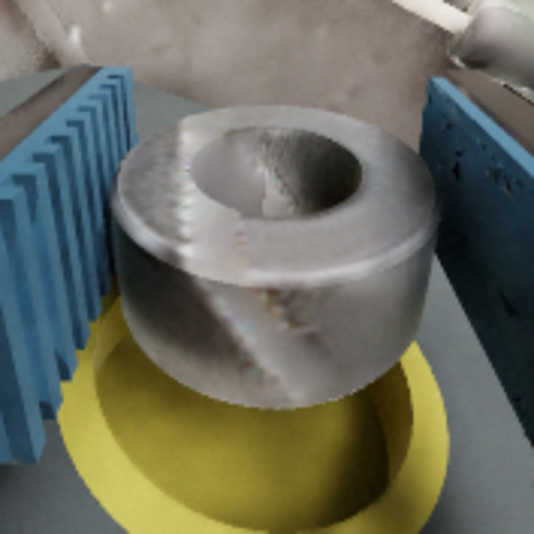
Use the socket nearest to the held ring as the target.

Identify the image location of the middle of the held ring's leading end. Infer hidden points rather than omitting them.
(272, 271)

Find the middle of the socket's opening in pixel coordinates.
(257, 351)

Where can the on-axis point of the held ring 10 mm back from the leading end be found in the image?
(273, 214)

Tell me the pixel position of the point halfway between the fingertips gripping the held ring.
(274, 142)

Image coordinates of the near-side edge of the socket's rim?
(212, 520)

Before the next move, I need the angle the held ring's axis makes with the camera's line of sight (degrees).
49

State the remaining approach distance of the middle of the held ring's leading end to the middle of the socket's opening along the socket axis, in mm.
8.2 mm

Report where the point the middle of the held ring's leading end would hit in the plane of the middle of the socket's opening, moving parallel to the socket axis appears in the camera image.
(259, 315)

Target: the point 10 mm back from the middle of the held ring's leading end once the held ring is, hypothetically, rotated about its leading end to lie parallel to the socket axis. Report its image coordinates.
(288, 213)

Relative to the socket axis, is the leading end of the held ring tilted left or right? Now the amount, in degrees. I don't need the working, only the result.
11 degrees right

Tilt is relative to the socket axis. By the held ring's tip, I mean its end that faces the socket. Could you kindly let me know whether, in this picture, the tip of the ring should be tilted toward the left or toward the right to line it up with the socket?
The tip should be tilted toward the left.

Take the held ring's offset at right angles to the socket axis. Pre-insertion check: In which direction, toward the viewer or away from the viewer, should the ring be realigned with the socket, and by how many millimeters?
Toward the viewer, 6.7 mm

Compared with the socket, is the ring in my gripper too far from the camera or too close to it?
It's too far from the camera.

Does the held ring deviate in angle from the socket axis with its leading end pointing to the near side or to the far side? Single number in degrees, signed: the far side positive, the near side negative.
6

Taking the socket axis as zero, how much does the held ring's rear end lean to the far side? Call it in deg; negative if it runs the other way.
-6

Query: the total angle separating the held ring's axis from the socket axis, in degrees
12
